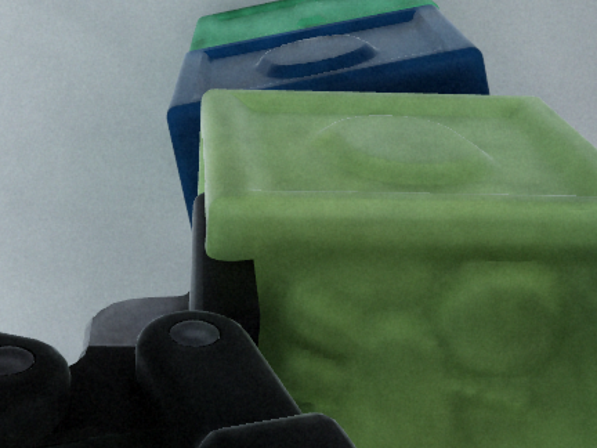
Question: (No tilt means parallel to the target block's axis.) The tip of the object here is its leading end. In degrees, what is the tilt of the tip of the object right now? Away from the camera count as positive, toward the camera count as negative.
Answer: -3°
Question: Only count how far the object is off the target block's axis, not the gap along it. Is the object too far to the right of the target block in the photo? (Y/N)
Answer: Y
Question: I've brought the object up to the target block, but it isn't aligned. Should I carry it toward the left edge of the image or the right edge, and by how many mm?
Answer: The left edge, 0.8 mm
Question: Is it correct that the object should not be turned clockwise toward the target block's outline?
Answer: Yes
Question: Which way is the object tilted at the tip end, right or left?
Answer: Left
